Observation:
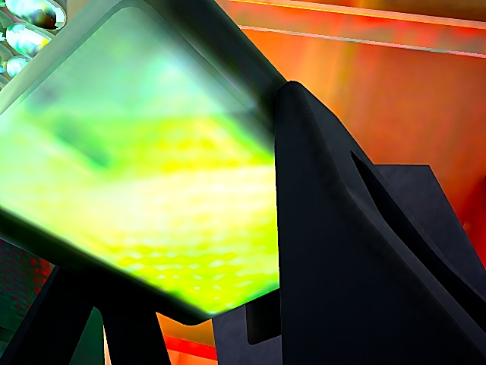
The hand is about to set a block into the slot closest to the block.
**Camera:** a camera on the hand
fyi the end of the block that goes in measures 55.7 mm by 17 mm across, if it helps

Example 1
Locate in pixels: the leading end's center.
[279, 257]
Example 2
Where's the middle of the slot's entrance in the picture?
[326, 284]
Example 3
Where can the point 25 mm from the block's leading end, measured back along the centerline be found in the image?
[205, 203]
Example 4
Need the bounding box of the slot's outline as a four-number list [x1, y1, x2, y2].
[245, 224, 422, 341]
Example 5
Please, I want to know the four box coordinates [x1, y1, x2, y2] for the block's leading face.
[192, 182, 384, 323]
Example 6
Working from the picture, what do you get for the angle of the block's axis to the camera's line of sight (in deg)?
46
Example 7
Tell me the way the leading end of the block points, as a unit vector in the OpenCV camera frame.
[0.63, 0.52, 0.58]
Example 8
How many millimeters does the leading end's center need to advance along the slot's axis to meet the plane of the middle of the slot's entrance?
34.5 mm
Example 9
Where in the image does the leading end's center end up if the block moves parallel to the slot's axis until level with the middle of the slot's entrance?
[331, 296]
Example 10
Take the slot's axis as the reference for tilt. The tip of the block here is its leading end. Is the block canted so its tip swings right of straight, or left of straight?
Right
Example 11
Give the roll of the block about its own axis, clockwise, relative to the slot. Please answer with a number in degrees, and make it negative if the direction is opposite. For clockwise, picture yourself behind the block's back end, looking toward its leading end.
2
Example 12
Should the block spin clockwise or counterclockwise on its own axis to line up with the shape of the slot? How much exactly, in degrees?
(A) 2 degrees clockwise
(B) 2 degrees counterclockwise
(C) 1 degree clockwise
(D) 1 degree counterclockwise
B
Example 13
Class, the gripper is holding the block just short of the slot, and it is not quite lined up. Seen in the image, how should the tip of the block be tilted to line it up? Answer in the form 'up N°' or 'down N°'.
up 9°
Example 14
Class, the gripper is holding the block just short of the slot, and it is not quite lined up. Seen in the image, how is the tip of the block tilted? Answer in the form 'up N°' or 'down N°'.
down 9°
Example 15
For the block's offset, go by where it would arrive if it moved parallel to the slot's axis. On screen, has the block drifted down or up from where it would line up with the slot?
Down
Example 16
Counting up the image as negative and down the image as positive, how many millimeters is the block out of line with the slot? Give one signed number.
+3.7 mm
